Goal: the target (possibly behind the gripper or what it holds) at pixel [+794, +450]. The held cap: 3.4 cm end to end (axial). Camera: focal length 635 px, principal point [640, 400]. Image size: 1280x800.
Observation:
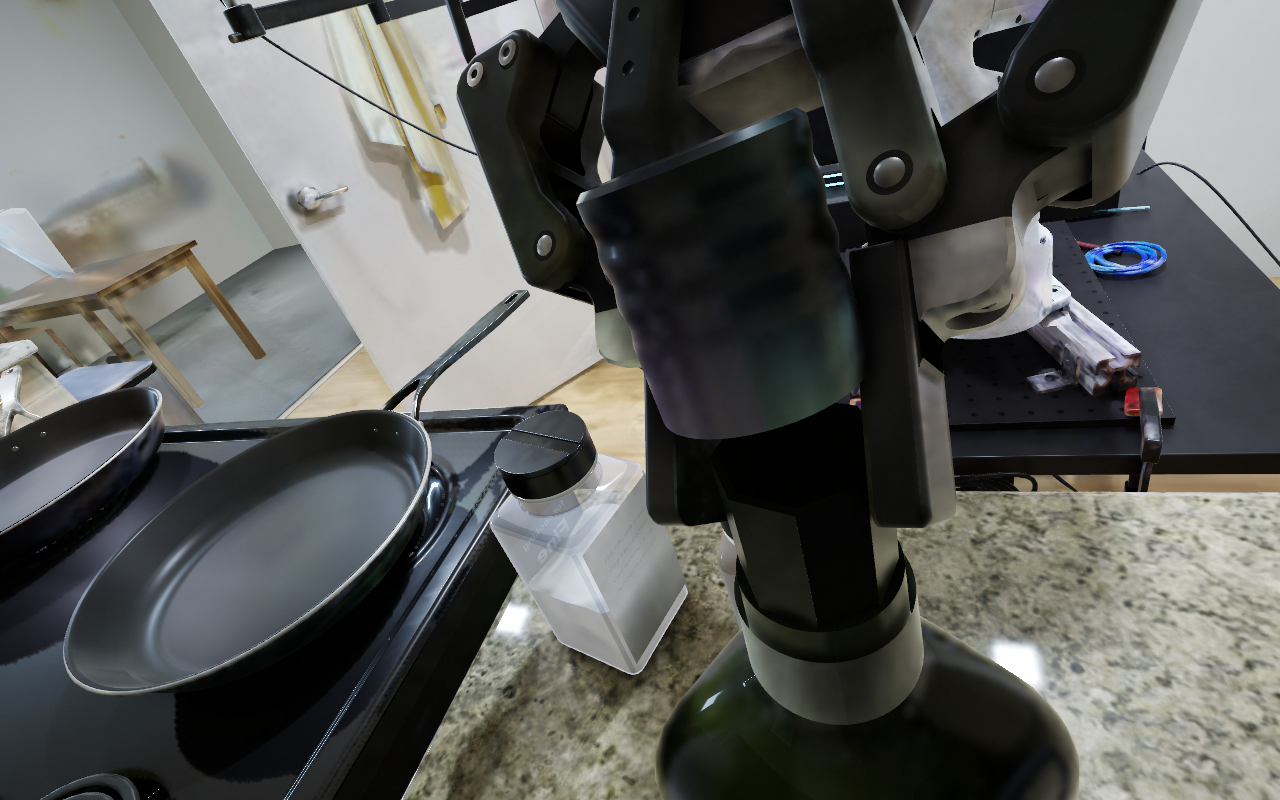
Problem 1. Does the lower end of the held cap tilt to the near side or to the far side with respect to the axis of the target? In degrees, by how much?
13 degrees to the near side

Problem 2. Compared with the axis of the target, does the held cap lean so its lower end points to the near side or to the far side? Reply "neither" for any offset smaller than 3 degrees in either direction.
Near side

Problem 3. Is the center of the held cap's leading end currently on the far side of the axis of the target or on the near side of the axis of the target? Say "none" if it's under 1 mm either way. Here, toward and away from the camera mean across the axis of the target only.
Far side

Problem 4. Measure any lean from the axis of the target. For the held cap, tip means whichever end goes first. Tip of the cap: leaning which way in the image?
Right

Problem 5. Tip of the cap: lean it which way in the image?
Left

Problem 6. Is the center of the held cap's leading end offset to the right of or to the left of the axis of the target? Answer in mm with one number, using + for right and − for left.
-2.7
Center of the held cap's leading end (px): [761, 384]
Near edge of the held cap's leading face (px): [766, 431]
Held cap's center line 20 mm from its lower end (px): [719, 254]
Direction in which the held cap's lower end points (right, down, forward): [0.35, 0.87, 0.33]
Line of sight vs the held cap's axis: 68 degrees
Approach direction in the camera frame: [0.28, 0.79, 0.55]
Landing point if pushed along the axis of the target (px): [772, 432]
